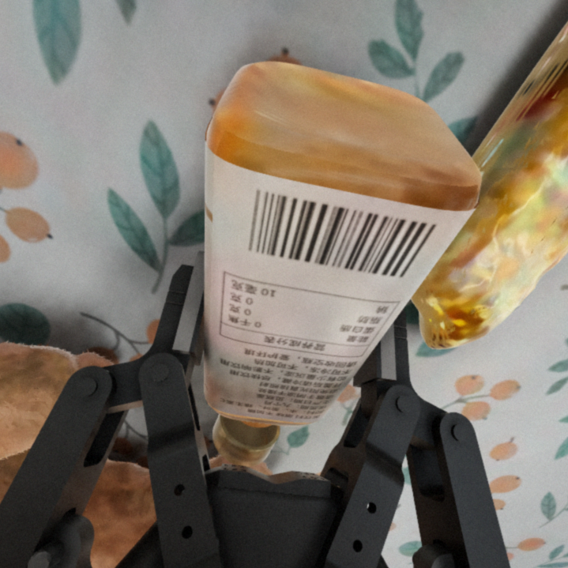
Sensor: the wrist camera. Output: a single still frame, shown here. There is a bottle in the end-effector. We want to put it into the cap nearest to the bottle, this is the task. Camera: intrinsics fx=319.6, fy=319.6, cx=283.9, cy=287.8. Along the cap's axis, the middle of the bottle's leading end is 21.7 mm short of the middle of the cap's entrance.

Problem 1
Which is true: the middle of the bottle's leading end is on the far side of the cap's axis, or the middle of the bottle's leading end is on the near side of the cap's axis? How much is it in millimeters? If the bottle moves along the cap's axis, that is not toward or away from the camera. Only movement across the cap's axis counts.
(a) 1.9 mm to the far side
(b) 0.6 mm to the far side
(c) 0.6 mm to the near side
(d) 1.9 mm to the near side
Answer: d
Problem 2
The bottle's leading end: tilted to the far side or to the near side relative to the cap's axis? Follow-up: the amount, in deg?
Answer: 23.1° to the far side
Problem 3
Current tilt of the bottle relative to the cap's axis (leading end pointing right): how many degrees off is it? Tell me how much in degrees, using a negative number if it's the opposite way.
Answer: 4.1
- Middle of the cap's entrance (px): (250, 420)
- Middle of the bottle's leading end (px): (259, 397)
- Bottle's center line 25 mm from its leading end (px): (265, 378)
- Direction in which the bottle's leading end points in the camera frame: [-0.18, 0.67, 0.72]
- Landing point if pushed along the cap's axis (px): (247, 421)
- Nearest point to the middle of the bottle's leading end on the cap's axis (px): (262, 396)
